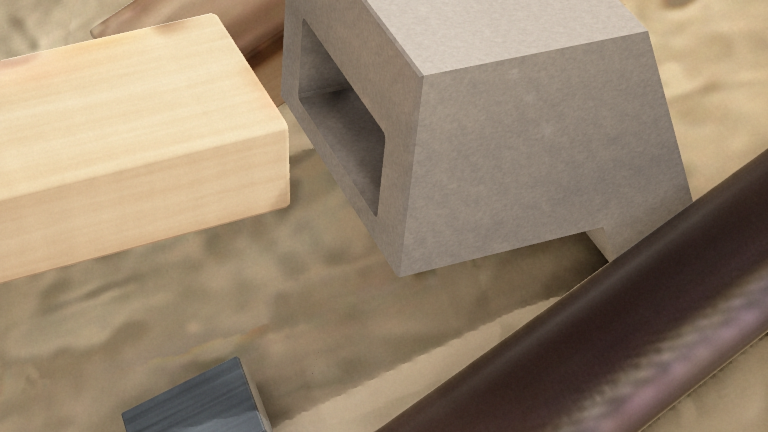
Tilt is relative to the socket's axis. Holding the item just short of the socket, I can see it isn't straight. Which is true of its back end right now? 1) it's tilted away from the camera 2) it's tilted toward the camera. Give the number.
1
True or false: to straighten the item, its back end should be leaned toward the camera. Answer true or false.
true
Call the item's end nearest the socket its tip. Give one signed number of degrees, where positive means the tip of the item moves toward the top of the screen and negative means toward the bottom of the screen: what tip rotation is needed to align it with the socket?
-2
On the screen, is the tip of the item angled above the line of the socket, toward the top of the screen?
Yes
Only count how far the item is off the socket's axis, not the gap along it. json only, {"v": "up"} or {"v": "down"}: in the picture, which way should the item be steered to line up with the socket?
{"v": "down"}
